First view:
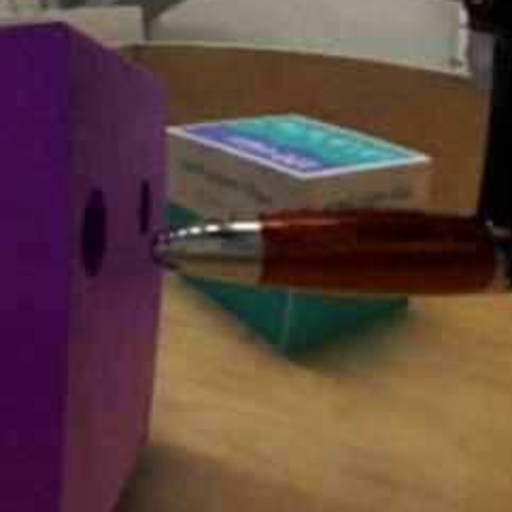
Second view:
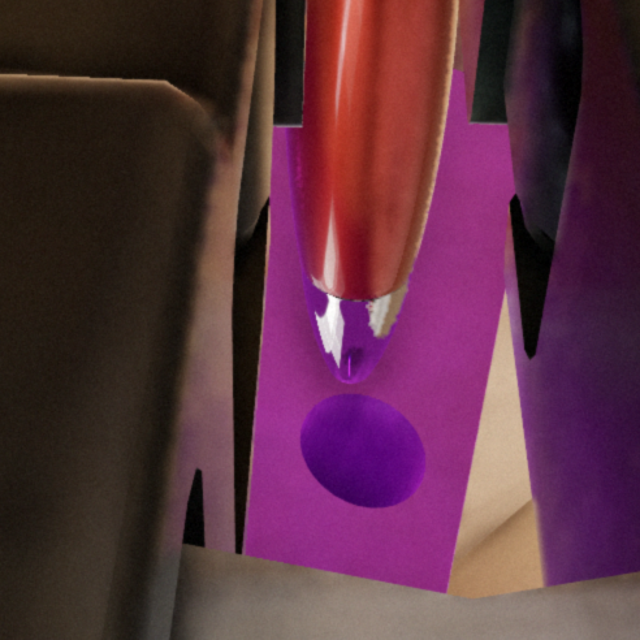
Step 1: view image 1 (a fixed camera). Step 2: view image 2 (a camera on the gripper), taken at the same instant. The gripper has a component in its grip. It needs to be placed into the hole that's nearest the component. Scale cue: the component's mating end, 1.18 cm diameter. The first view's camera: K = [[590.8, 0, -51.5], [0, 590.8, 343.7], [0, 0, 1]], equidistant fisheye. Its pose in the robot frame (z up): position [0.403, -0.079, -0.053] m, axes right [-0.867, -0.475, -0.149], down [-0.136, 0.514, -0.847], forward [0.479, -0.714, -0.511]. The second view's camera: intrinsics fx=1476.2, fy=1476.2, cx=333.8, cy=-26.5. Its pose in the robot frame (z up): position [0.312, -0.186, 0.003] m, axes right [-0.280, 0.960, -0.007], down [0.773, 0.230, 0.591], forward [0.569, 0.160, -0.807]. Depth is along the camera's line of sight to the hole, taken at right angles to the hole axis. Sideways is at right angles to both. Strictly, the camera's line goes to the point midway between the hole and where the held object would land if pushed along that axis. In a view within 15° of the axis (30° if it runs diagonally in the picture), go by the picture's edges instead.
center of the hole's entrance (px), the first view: x=95, y=233
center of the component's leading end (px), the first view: x=150, y=249
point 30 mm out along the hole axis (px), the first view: x=317, y=256
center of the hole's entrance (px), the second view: x=363, y=448
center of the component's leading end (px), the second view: x=350, y=369
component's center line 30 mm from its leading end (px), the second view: x=366, y=129
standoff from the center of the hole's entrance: 7.0 mm
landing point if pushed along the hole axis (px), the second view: x=329, y=414
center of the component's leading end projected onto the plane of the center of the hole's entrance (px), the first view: x=102, y=244
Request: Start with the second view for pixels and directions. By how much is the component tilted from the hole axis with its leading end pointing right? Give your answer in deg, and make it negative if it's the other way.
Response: 13.1
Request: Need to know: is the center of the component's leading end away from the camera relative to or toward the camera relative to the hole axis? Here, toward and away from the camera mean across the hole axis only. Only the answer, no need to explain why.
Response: away
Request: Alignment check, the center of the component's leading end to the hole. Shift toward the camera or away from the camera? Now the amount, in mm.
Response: toward, 1.7 mm
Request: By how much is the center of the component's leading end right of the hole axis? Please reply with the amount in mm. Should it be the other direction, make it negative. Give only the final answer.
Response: -4.3
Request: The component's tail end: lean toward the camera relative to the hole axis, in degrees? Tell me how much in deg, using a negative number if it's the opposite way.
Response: 5.3
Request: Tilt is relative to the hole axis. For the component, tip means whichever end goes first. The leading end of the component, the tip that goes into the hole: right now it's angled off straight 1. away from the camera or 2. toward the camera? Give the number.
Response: 1
